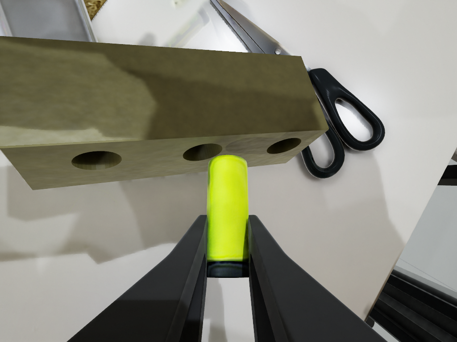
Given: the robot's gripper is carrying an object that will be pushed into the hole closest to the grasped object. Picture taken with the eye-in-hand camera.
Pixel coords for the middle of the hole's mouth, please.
(202, 152)
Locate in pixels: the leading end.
(227, 161)
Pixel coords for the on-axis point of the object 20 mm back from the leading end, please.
(227, 205)
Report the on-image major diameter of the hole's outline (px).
40
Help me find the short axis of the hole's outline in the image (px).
15
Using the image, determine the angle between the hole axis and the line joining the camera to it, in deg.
68
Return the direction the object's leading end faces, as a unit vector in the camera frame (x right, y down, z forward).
[0.00, -0.93, 0.36]
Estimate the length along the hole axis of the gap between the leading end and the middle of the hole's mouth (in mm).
8.6
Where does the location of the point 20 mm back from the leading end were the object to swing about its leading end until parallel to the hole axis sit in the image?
(238, 204)
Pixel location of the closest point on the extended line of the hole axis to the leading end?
(206, 169)
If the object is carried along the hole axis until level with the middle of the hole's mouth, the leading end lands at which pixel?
(223, 144)
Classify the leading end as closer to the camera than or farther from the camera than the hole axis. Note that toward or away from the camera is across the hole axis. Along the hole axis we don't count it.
Closer
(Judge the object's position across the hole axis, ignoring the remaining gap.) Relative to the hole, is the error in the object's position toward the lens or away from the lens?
Toward the lens
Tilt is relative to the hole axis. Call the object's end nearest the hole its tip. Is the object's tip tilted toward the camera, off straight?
No.
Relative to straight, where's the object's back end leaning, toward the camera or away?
It's leaning toward the camera.
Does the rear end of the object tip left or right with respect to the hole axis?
Left
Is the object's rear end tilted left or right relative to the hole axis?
Left
